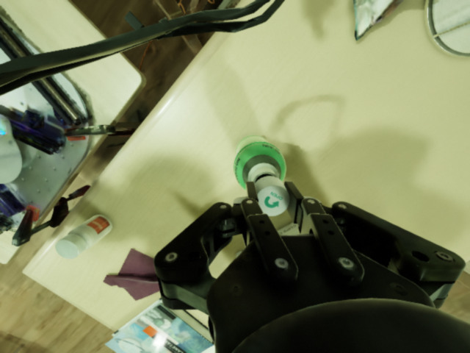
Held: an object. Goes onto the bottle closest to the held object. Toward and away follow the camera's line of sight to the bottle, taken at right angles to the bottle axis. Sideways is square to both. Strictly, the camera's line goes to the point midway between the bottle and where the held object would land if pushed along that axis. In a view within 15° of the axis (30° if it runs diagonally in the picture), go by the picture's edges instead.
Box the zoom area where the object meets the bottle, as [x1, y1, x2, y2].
[210, 150, 310, 250]
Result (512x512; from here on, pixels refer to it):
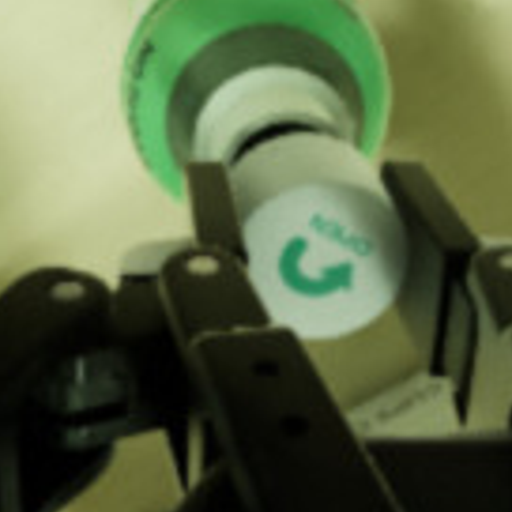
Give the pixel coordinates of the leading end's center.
(299, 210)
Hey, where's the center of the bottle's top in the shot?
(286, 176)
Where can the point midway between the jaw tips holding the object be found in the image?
(298, 208)
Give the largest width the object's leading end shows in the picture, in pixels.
168 px
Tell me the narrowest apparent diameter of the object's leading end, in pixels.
149 px
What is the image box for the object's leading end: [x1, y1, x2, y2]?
[216, 132, 382, 283]
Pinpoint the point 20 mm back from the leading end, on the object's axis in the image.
(319, 261)
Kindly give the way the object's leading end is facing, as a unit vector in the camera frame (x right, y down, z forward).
[0.01, -0.35, 0.94]
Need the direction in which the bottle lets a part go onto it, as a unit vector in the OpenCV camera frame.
[0.03, -0.29, 0.96]
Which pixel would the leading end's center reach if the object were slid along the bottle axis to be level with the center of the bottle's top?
(298, 207)
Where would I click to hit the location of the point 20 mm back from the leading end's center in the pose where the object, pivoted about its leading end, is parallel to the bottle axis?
(317, 254)
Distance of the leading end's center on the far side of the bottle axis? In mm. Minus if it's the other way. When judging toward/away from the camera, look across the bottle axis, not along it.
6.6
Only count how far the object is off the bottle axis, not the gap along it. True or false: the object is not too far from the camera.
False
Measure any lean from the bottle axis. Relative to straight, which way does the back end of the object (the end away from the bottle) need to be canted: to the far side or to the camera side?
Camera side
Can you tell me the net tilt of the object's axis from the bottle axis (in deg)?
3.8°
